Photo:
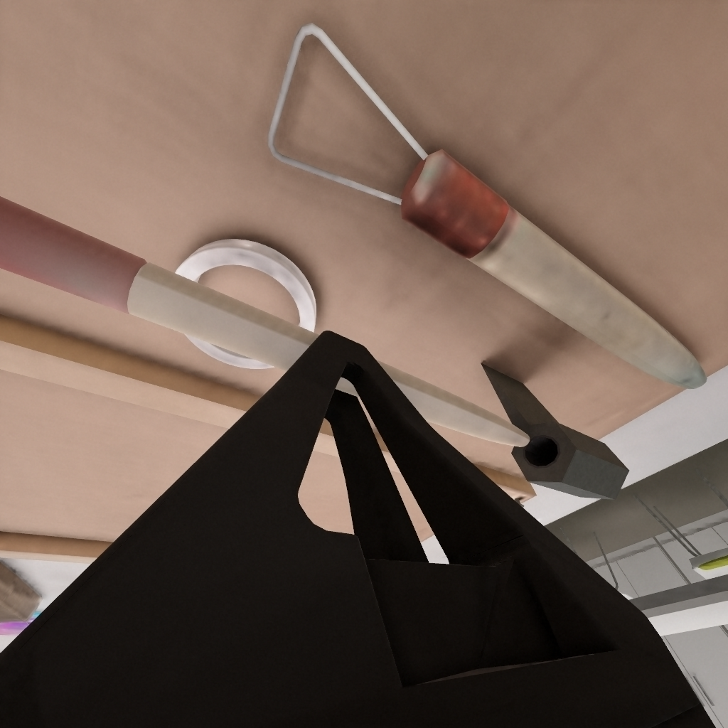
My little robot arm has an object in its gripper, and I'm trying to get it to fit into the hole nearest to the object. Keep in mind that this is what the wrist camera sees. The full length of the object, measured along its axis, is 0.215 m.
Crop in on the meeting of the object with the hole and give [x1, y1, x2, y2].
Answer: [420, 350, 590, 520]
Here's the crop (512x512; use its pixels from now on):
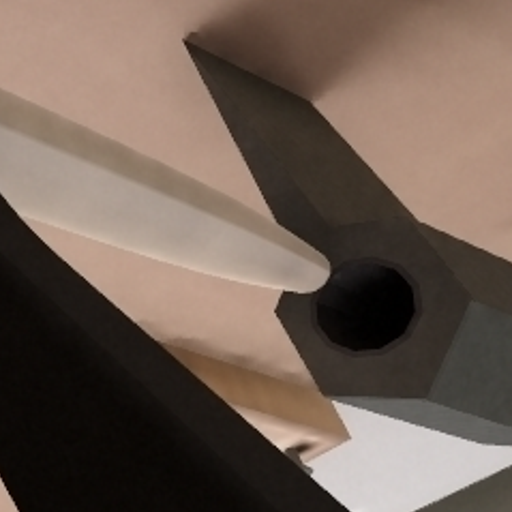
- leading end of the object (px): [311, 273]
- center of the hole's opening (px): [363, 306]
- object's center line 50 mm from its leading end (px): [78, 182]
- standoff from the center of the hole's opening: 2.9 mm
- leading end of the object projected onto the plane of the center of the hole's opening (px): [323, 278]
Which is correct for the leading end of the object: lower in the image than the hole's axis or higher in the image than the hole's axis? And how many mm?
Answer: higher, 1.8 mm
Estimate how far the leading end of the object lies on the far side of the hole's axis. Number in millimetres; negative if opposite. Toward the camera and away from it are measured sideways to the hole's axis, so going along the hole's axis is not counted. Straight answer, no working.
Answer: 7.0
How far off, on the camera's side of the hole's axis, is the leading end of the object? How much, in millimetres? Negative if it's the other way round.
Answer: -7.0
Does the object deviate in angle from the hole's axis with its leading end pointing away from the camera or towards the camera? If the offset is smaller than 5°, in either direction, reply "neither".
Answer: neither
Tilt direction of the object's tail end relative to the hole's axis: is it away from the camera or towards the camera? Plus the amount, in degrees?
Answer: towards, 3°
